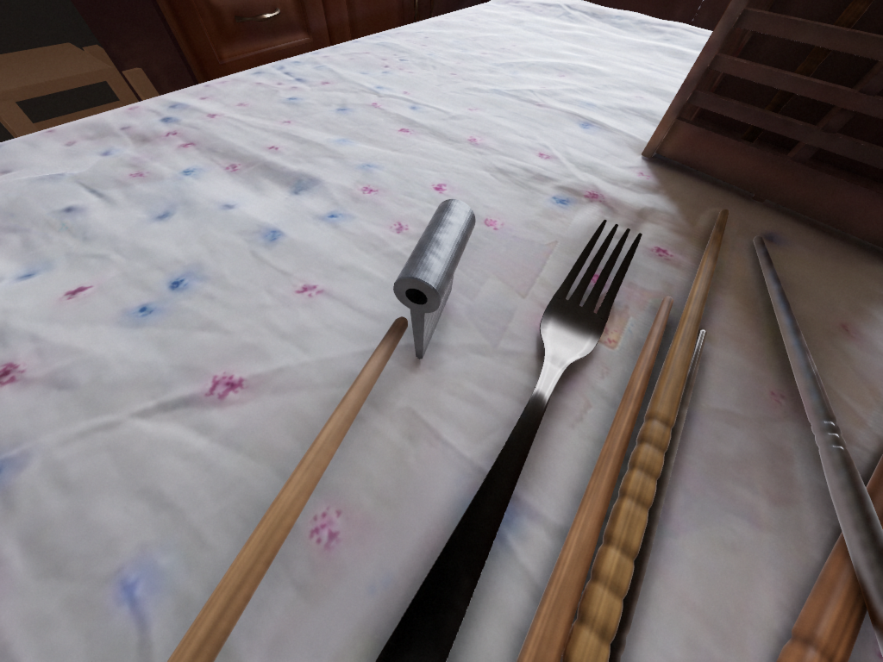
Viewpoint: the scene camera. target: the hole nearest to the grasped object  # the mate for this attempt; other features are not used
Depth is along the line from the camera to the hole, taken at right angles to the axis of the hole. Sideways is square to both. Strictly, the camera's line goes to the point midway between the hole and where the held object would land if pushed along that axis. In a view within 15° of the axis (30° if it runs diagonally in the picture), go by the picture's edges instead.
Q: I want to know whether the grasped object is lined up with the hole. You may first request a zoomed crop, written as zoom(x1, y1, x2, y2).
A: zoom(330, 290, 480, 440)
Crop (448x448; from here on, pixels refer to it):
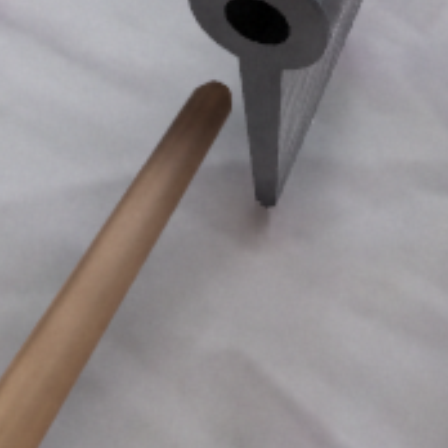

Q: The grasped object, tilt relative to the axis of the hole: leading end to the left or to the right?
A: right

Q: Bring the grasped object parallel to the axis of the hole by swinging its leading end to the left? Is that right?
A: yes

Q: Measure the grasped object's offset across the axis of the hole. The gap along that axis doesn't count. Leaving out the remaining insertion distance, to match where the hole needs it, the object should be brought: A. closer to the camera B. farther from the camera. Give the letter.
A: A

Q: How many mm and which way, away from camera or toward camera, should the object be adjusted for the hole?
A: 5 mm toward the camera.

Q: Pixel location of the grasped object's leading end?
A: [219, 89]

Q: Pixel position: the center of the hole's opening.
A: [257, 21]

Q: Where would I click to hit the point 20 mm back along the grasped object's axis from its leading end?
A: [105, 273]

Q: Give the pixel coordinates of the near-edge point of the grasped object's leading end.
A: [224, 79]

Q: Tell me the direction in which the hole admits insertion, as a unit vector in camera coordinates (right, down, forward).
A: [0.32, -0.79, 0.53]

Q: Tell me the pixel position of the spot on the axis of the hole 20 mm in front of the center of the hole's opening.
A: [164, 206]

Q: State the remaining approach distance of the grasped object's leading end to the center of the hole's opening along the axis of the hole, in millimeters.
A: 5 mm

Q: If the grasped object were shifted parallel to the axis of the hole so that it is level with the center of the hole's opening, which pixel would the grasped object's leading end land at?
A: [240, 47]

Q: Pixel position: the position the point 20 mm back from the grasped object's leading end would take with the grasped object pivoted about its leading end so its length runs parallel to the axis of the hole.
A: [123, 280]

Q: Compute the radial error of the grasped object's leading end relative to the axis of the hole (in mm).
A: 5 mm
